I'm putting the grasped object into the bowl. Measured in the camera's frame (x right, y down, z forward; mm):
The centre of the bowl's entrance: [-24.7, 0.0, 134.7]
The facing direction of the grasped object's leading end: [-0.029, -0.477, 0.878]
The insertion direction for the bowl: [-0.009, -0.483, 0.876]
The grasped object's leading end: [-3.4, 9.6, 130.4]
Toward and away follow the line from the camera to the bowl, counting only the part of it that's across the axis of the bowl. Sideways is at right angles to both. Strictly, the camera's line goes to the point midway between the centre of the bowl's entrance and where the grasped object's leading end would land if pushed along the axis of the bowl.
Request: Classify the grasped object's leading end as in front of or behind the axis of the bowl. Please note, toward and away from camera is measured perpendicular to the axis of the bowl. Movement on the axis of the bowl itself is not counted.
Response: Behind
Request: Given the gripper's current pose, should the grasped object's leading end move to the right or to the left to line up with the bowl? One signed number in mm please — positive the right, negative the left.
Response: -22.0
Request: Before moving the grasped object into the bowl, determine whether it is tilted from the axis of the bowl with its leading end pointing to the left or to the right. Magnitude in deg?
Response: Left, 1 degree
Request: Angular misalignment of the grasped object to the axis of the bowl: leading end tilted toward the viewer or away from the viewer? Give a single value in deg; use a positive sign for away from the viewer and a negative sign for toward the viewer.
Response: +1
